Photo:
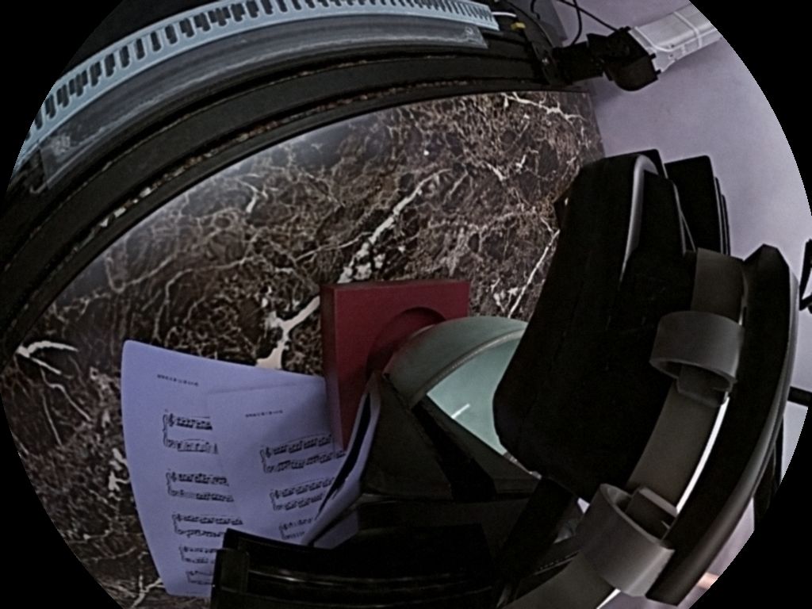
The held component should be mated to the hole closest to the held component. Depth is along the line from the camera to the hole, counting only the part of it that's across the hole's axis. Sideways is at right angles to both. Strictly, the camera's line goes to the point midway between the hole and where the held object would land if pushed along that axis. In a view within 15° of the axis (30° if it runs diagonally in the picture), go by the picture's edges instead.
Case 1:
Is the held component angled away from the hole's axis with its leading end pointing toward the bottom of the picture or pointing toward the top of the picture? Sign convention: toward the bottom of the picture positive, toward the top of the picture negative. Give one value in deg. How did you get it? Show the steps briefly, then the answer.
Leading end at (427, 362)
50 mm back along its center line: (469, 415)
If it were straight, that would be at (486, 391)
The difference has a component of 29.5 px toward the bottom of the picture
At about 1.87 px/mm, that's 29.5 / 1.87 = 15.8 mm
Its tail end leans asin(15.8 / 50) = 18° that way, so its leading end points toward the top of the picture
Answer: -18
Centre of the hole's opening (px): (414, 362)
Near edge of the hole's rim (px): (372, 340)
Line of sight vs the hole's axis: 43 degrees
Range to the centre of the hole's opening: 19.5 cm
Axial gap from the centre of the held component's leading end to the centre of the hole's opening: 10.9 mm
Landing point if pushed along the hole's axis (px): (417, 357)
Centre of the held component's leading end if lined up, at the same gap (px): (424, 367)
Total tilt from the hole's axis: 18 degrees
